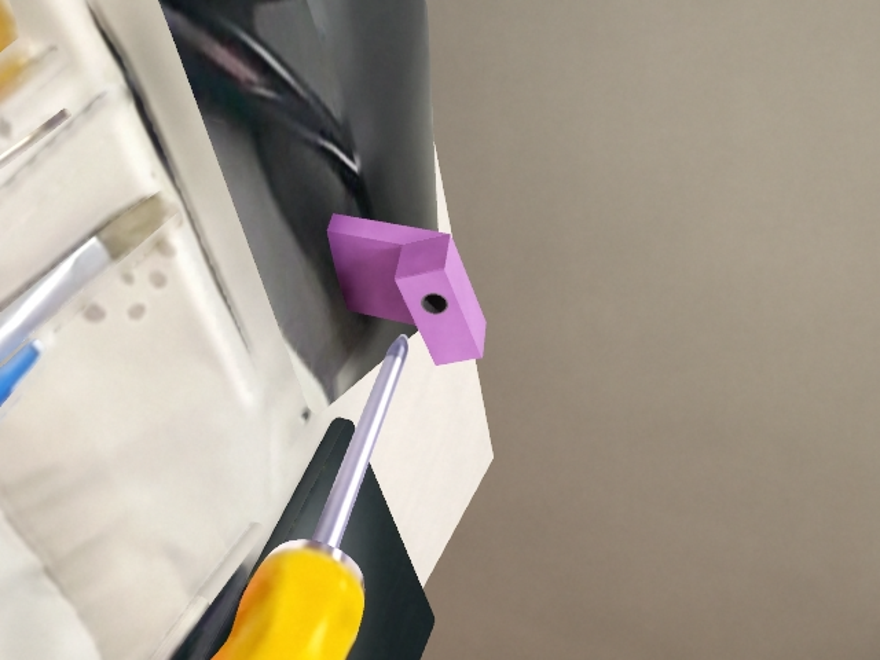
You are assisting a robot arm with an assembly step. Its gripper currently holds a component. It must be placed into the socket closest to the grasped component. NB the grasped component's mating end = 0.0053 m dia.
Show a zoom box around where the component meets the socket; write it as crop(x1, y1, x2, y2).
crop(310, 240, 510, 440)
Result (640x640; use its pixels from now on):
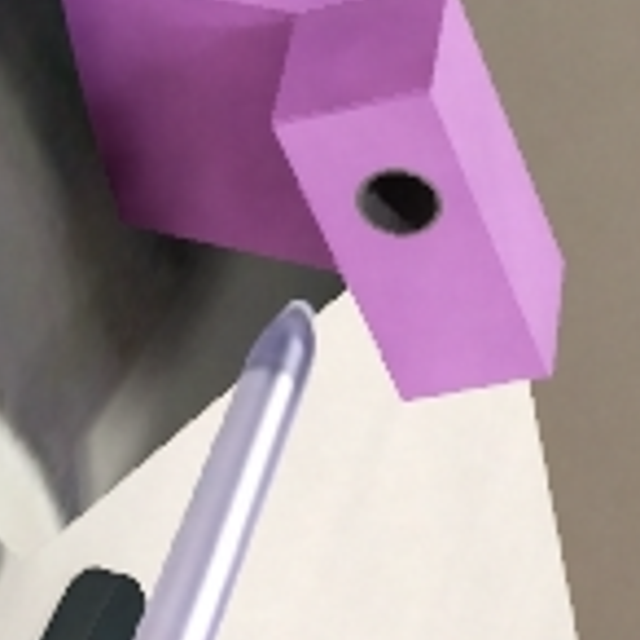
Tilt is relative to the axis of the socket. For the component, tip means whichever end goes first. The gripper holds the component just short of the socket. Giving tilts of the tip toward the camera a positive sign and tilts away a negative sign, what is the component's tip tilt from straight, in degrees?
-9°
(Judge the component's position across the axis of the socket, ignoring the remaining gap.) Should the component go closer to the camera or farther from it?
Closer
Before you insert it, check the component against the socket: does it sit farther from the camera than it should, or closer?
Farther
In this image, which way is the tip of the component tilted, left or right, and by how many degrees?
Right, 5 degrees
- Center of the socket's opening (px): (398, 202)
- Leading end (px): (301, 311)
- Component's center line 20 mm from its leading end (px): (247, 450)
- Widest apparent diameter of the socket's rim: 77 px
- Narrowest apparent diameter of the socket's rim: 59 px
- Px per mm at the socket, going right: 11.6
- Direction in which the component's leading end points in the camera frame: [0.17, -0.52, 0.83]
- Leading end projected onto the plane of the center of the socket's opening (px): (321, 211)
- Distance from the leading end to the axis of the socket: 6.9 mm
